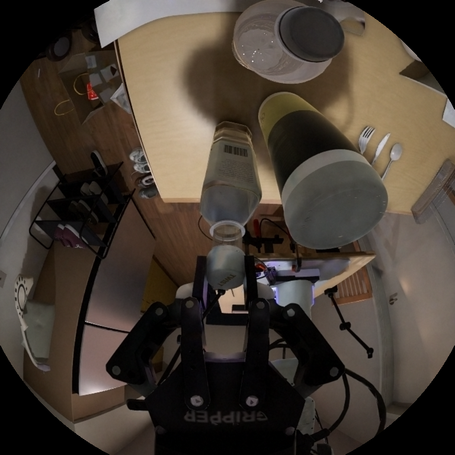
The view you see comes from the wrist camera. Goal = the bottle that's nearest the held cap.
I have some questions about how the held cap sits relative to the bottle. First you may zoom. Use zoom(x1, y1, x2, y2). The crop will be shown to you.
zoom(170, 220, 270, 320)
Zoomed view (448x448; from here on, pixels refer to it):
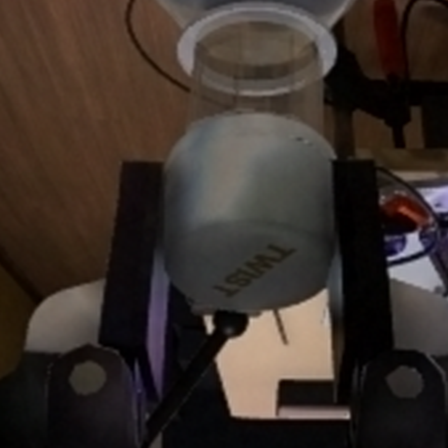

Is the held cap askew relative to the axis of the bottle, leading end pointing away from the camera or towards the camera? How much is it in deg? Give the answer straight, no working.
away, 15°
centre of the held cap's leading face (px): (251,173)
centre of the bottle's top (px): (253,143)
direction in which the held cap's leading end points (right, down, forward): [0.01, -0.64, 0.77]
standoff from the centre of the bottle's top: 6.3 mm
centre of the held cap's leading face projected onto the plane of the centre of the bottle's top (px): (252,143)
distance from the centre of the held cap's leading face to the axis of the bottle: 0.2 mm
